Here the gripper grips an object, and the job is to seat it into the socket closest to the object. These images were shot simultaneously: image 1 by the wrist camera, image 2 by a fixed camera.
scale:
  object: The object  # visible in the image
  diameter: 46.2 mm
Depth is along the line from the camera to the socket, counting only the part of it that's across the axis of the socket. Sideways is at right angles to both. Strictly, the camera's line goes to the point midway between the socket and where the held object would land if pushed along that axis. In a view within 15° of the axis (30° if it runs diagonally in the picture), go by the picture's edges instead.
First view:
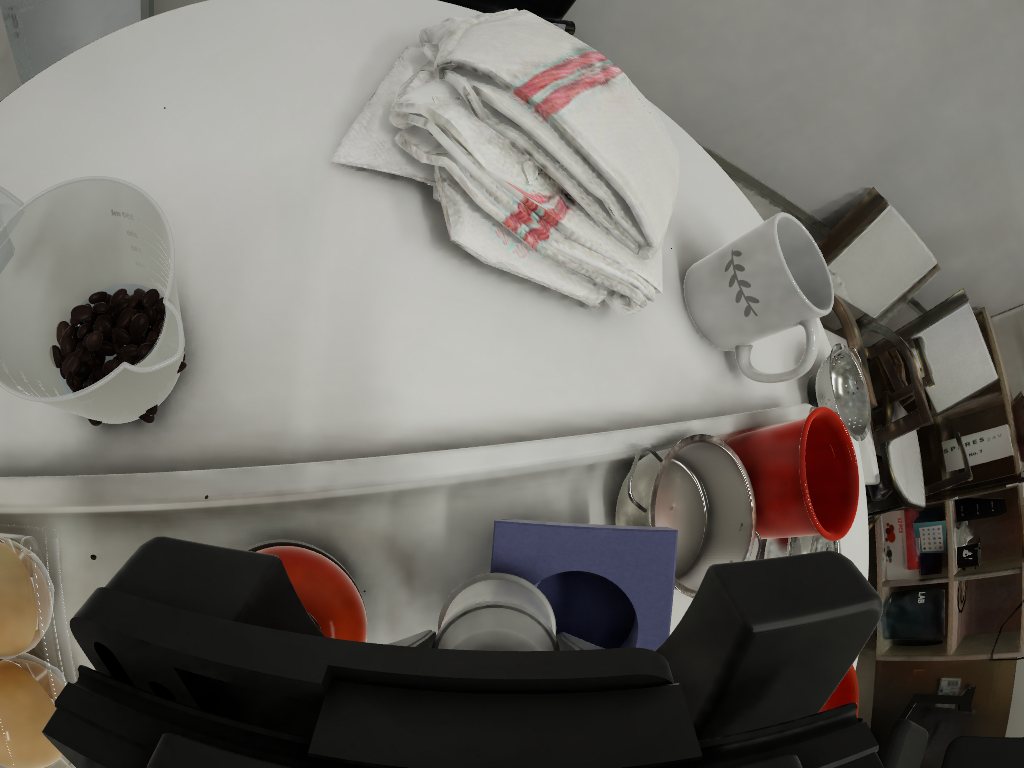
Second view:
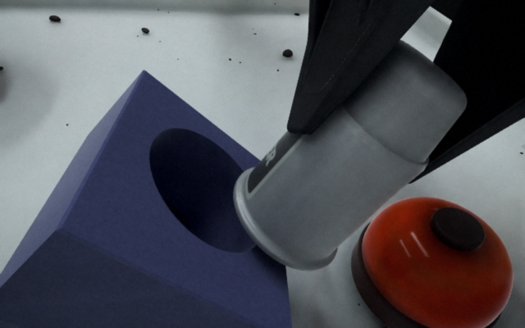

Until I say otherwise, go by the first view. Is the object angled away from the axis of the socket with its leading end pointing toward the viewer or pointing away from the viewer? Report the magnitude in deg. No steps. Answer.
8° away

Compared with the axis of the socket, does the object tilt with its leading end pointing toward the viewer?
No

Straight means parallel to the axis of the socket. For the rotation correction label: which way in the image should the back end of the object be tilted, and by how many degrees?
Left, 11°

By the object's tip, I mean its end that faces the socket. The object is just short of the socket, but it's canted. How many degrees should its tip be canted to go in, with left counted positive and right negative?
-11°

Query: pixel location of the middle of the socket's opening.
(575,631)

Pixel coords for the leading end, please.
(497,628)

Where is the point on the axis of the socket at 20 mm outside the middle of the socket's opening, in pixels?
(569,644)

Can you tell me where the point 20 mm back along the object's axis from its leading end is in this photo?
(496,640)

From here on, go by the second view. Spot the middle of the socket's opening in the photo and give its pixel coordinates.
(212,186)

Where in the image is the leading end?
(285,216)

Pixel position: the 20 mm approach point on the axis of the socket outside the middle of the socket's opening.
(253,152)

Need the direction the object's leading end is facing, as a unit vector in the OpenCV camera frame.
[-0.53, 0.66, 0.53]

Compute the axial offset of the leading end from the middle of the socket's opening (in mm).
6.7

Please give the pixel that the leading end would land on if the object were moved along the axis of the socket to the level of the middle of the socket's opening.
(272,225)

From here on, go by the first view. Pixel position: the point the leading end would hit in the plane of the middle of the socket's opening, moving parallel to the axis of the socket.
(501,624)

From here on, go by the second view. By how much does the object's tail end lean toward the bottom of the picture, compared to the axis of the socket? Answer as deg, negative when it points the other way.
-10

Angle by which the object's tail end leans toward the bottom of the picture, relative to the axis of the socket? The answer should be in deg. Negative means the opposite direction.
-10

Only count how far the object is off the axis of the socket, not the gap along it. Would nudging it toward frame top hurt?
No
